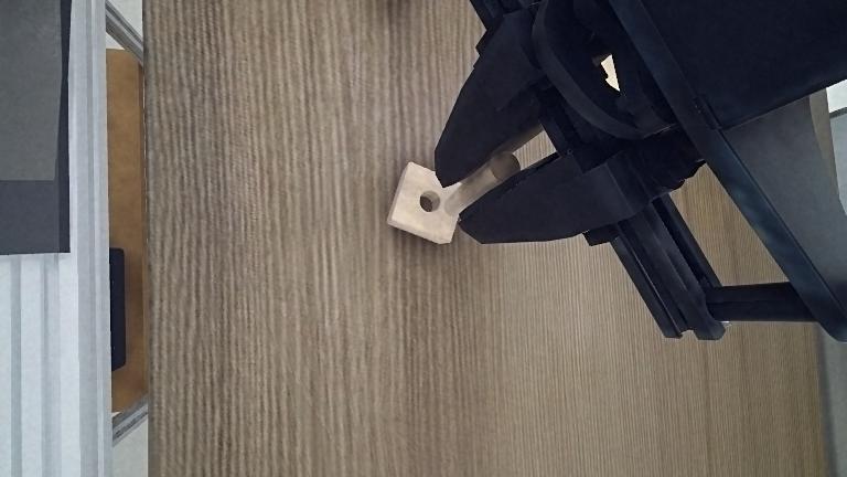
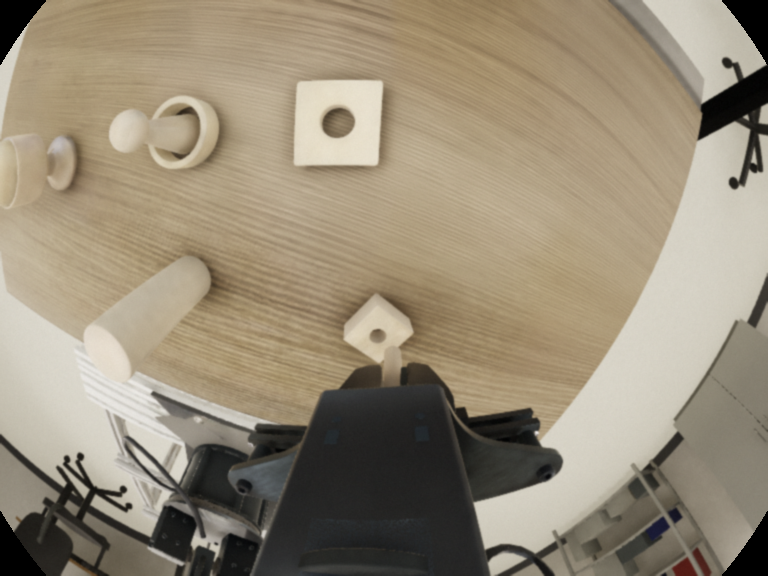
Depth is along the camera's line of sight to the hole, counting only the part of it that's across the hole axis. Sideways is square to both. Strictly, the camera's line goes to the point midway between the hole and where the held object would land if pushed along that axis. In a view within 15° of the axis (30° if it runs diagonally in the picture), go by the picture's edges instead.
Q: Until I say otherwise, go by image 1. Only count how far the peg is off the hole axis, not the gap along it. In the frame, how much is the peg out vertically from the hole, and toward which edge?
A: 6.7 mm, toward the bottom edge
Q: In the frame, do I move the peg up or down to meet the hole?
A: up
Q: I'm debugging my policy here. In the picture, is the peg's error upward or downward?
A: Downward
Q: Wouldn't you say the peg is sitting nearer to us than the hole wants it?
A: No
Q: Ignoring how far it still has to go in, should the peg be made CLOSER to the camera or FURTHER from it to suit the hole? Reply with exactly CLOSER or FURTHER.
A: CLOSER
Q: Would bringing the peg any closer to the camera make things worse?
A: No
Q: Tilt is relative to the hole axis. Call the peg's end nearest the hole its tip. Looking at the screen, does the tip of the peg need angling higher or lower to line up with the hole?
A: Higher
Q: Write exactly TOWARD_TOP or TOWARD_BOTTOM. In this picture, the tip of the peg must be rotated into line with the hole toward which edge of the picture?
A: TOWARD_TOP
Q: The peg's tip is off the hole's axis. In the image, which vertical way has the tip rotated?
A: Down
